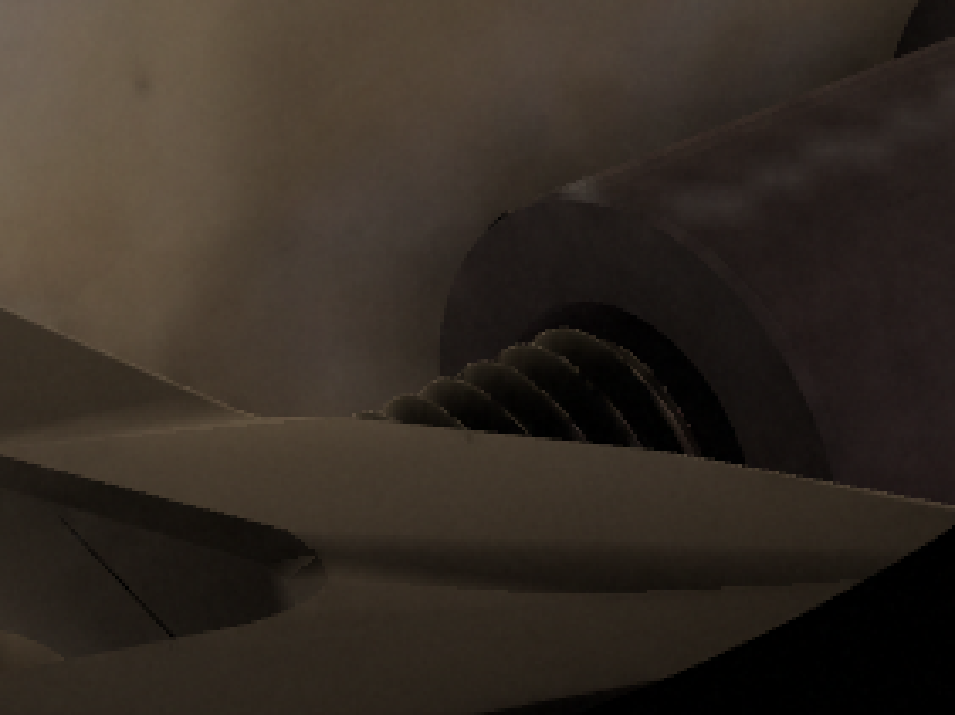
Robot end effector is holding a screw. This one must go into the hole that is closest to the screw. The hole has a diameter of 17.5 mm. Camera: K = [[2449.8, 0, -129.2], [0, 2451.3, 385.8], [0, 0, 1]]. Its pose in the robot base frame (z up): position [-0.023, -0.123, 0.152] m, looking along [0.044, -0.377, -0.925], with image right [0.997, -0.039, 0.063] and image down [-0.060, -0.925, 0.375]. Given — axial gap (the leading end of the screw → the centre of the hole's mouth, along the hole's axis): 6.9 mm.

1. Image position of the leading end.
[643, 449]
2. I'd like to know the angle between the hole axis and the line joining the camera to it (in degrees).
52
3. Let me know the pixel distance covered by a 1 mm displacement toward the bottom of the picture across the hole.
19.7
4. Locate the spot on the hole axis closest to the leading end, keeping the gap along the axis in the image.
[520, 509]
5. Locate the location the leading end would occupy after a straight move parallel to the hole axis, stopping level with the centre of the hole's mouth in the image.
[751, 400]
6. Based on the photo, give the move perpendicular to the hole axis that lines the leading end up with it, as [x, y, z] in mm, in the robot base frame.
[-2.9, -6.6, -8.0]
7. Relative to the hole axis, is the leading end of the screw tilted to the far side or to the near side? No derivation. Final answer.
Near side
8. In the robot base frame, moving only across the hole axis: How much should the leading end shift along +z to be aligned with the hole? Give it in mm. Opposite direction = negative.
-8.0
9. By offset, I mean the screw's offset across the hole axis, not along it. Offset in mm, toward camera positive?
10.8 mm
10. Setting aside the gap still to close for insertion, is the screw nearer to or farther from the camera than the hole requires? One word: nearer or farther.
nearer
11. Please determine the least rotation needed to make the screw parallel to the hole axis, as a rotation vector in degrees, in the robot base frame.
[-5, 11, -7]
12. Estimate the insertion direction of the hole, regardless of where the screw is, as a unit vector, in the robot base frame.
[0.90, 0.12, -0.42]
